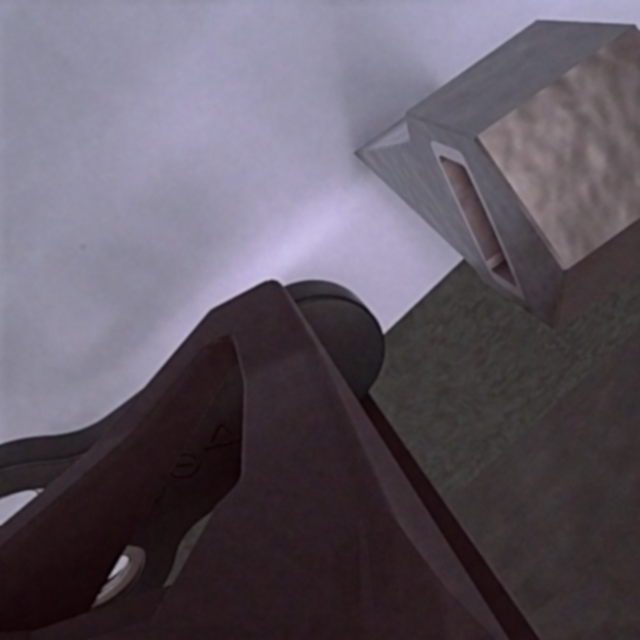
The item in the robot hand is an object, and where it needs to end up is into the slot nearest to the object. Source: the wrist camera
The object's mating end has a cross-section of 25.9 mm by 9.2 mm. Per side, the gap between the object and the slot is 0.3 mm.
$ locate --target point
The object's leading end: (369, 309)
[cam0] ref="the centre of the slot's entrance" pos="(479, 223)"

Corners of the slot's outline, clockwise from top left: (436, 153), (466, 166), (520, 289), (489, 270)
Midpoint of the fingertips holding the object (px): (294, 354)
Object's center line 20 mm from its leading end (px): (279, 375)
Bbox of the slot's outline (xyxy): [436, 153, 520, 289]
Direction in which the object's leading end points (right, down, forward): [0.81, -0.59, -0.03]
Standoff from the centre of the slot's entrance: 23.6 mm
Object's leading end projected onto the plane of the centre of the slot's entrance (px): (475, 234)
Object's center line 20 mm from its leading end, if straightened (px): (278, 374)
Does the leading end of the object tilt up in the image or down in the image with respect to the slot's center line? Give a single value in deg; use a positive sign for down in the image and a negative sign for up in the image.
-1
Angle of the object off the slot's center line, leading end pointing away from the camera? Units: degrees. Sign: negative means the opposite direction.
-3
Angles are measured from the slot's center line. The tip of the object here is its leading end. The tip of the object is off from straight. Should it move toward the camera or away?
away
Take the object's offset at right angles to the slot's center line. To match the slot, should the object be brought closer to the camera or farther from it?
Closer
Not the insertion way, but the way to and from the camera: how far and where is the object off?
5.5 mm too far from the camera
